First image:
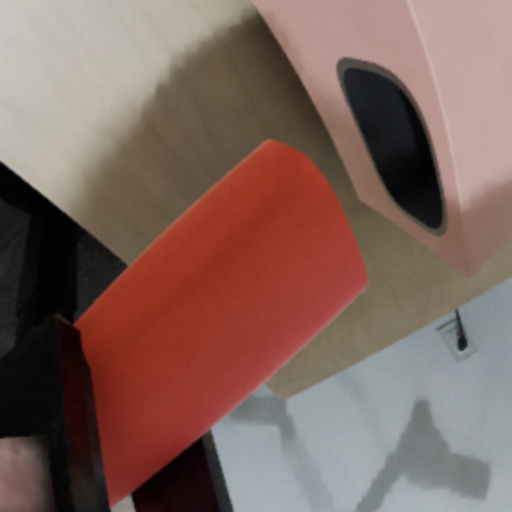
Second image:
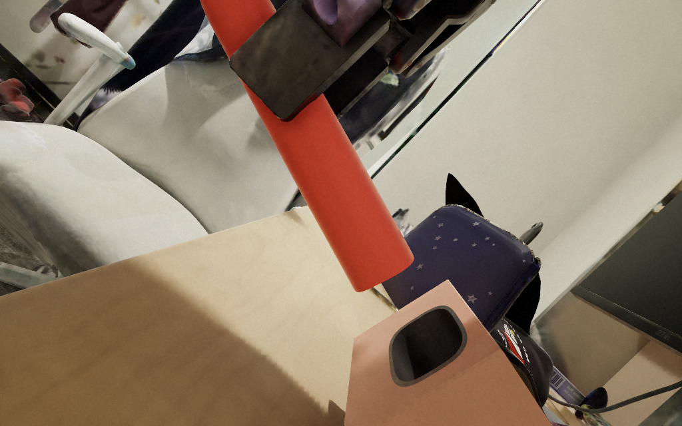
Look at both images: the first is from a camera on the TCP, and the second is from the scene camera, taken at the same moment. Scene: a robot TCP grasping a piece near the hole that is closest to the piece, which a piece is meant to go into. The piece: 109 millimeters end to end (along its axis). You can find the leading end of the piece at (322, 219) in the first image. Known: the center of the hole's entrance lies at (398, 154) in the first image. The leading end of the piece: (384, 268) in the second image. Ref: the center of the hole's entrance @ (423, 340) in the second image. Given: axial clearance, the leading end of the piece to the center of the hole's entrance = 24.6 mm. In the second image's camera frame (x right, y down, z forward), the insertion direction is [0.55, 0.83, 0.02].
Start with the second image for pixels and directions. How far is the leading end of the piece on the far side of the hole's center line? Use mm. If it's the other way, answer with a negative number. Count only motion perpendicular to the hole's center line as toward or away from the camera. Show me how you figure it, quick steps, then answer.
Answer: The second image: leading end at (384, 268), hole at (423, 340)
The first image: leading end at (322, 219), hole at (398, 154)
Let g be the gap along the axis, d the offset away from the second image's camera, and s the offset to the right in the second image
s ≈ 1.9 mm
In the second image it looks 23.6 mm out along the axis: 0.94 g + 0.33 d = 23.6
In the first image it looks 0.4 mm across the axis (down is positive): -0.77 d + 0.64 s = 0.4
Solving: g = 24.7 mm, d = 1.1 mm
=> 1.1
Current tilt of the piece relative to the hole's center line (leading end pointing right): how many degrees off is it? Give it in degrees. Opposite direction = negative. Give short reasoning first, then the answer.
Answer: Leading end at (384, 268)
50 mm back along its center line: (304, 124)
If it were straight, that would be at (292, 131)
The difference has a component of 13.6 px right
At about 3.31 px/mm, that's 13.6 / 3.31 = 4.1 mm
Its back end leans asin(4.1 / 50) = 5° that way, so its leading end points left
=> -5
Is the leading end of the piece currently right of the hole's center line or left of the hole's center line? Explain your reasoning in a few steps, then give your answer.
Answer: Leading end at (384, 268), hole at (423, 340)
Gap along the axis ≈ 24.6 mm
Pushed straight in, it lands at (428, 335)
Its miss has a component of 6.3 px right
Scale that way ≈ 3.3 px/mm
Offset = 6.3 / 3.3 = 1.9 mm
=> right
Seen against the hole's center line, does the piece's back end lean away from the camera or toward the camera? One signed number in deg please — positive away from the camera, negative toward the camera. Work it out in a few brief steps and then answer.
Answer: Leading end at (384, 268)
50 mm back along its center line: (304, 124)
If it were straight, that would be at (292, 131)
The difference has a component of 0.8 px away from the camera
At about 0.59 px/mm, that's 0.8 / 0.59 = 1.4 mm
Its back end leans asin(1.4 / 50) = 2° that way, so its leading end points toward the camera
=> 2
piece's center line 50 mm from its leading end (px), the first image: (144, 385)
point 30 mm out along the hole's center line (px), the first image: (300, 235)
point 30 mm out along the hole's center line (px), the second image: (369, 258)
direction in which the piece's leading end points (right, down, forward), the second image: [0.48, 0.88, 0.00]
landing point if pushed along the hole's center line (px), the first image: (402, 152)
